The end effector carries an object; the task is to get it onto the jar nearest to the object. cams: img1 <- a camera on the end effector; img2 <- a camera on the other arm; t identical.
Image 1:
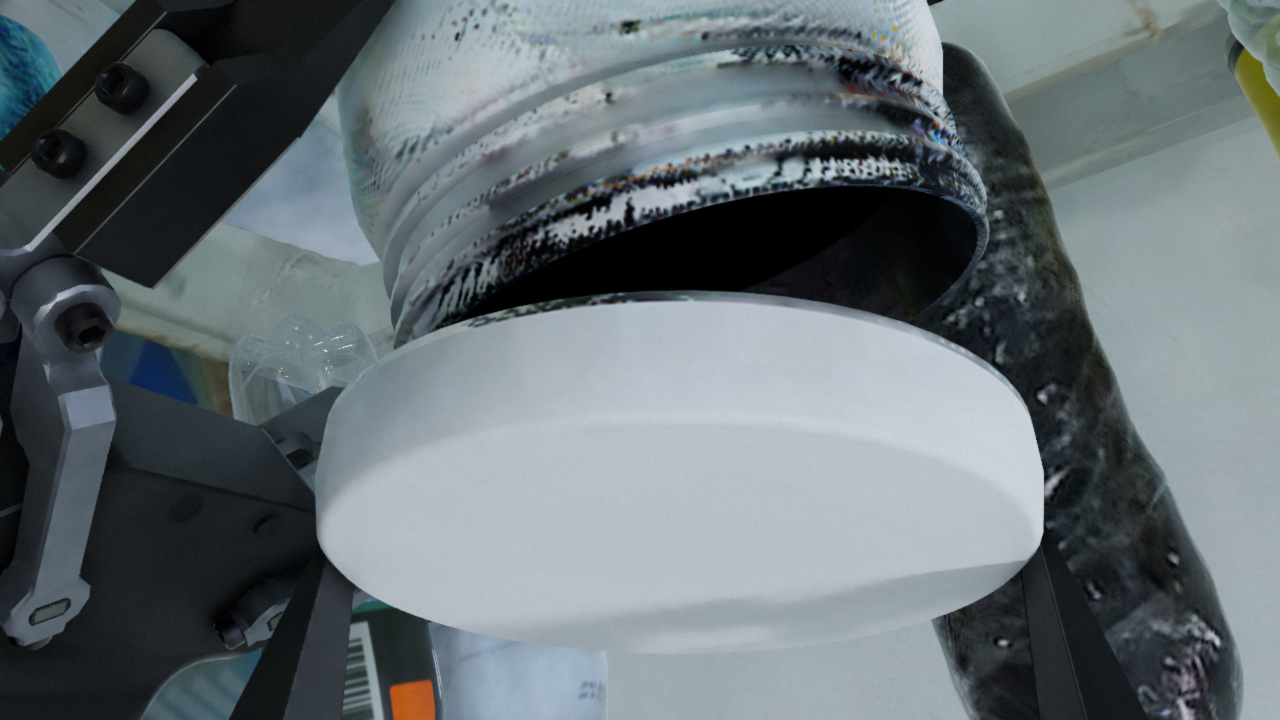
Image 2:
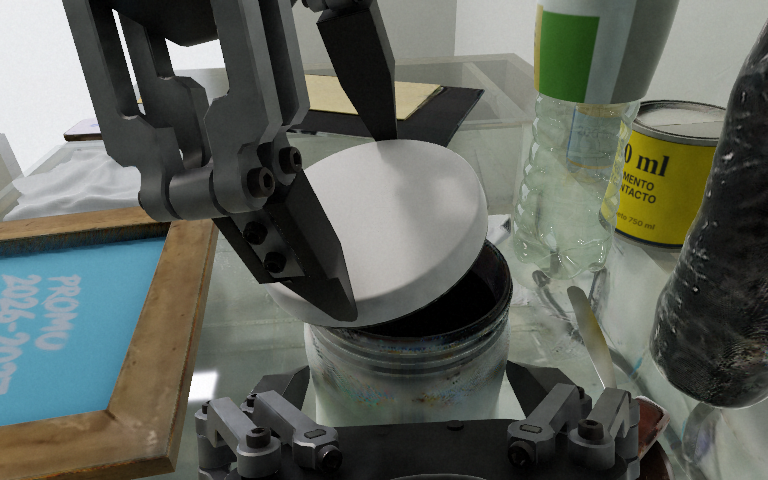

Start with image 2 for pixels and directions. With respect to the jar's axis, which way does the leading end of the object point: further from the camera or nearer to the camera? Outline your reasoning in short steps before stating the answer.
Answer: Leading end at (371, 232)
10 mm back along its center line: (363, 213)
If it were straight, that would be at (370, 209)
The difference has a component of 2.6 px nearer to the camera
At about 1.35 px/mm, that's 2.6 / 1.35 = 1.9 mm
Its rear end leans asin(1.9 / 10) = 11° that way, so its leading end points further from the camera
Final answer: Further

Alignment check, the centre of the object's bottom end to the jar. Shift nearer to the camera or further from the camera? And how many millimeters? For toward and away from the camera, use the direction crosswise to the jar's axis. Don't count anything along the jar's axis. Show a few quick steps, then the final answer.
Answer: Image 2: leading end at (371, 232), jar at (406, 267)
Image 1: leading end at (675, 475), jar at (701, 335)
Let g be the gap along the axis, d the offset away from image 2's camera, and s the offset to the right in image 2
s ≈ -13.4 mm
In image 2 it looks 13.1 mm out along the axis: 0.81 g + 0.59 d + 0.02 s = 13.1
In image 1 it looks -8.3 mm across the axis (right is positive): 0.99 d + 0.12 s = -8.3
Solving: g = 21.4 mm, d = -6.8 mm
Final answer: 6.8 mm further

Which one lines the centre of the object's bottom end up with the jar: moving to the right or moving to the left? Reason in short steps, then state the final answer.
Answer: Leading end at (371, 232), jar at (406, 267)
Gap along the axis ≈ 21.5 mm
Pushed straight on, it lands at (373, 277)
Its miss has a component of 32.9 px to the left
Scale that way ≈ 2.45 px/mm
Offset = 32.9 / 2.45 = 13.4 mm
Final answer: Right

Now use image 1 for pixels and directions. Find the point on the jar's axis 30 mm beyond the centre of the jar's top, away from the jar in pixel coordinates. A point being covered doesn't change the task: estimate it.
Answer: (759, 535)

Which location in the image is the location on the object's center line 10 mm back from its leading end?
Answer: (675, 550)

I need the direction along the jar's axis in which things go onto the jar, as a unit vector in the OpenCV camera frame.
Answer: [-0.24, -0.92, 0.31]

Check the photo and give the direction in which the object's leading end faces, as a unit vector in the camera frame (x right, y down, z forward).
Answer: [0.01, -0.87, 0.49]

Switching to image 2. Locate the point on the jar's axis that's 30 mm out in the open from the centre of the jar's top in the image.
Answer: (406, 203)

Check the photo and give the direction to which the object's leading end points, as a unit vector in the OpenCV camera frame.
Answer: [0.26, 0.69, 0.67]

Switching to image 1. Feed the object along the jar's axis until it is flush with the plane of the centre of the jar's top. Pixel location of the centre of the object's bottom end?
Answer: (634, 324)

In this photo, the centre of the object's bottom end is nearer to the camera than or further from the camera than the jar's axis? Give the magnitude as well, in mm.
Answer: 12.3 mm nearer
